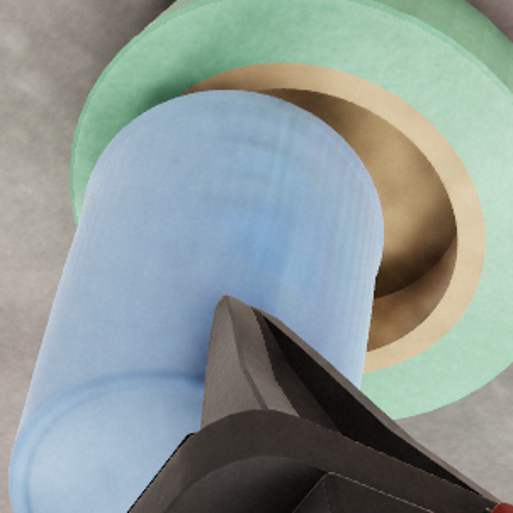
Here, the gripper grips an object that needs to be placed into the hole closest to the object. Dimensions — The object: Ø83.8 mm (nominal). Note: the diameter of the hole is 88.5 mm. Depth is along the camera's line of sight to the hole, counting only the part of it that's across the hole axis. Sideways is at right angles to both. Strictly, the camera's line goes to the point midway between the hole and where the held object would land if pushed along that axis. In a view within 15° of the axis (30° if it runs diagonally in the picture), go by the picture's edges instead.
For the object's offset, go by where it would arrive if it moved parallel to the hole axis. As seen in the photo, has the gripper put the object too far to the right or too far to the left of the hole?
It has put it too far to the left.
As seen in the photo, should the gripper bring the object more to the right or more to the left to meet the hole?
It should bring it more to the right.
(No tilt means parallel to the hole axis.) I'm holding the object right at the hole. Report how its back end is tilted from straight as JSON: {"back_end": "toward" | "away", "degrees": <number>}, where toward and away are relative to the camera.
{"back_end": "toward", "degrees": 11}
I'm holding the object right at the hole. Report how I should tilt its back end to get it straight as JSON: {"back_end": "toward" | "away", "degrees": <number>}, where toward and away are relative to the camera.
{"back_end": "away", "degrees": 11}
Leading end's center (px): (230, 233)
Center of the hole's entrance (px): (296, 233)
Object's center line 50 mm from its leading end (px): (209, 329)
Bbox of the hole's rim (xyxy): [151, 88, 457, 357]
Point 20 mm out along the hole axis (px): (279, 272)
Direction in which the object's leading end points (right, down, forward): [0.12, -0.39, 0.91]
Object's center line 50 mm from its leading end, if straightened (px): (168, 345)
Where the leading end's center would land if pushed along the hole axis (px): (240, 216)
